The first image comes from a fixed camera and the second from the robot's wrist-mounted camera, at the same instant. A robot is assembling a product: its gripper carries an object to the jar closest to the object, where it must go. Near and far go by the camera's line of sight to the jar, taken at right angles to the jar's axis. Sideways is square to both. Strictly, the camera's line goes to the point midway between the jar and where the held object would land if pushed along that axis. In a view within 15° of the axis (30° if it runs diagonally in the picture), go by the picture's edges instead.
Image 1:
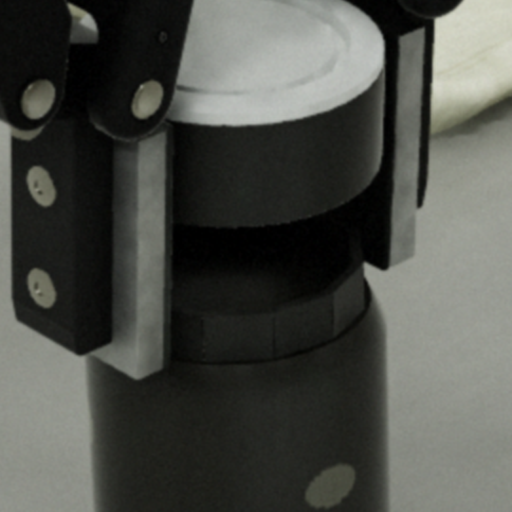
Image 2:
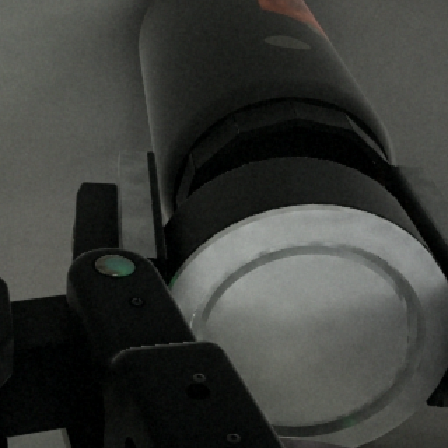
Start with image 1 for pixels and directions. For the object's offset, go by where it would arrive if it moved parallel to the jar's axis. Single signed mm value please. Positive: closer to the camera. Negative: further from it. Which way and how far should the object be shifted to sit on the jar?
4.5
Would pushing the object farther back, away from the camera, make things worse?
Yes
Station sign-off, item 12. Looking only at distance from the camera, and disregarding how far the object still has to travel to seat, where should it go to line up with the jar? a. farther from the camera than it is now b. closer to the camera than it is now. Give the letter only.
b
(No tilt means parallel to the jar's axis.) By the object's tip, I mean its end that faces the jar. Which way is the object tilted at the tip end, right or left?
Left
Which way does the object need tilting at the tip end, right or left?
Right
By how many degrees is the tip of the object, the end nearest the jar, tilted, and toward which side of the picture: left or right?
3° to the left
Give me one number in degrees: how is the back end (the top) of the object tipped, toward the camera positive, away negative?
+2°
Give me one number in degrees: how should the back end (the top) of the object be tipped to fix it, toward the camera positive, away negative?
-2°
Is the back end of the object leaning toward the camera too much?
Yes
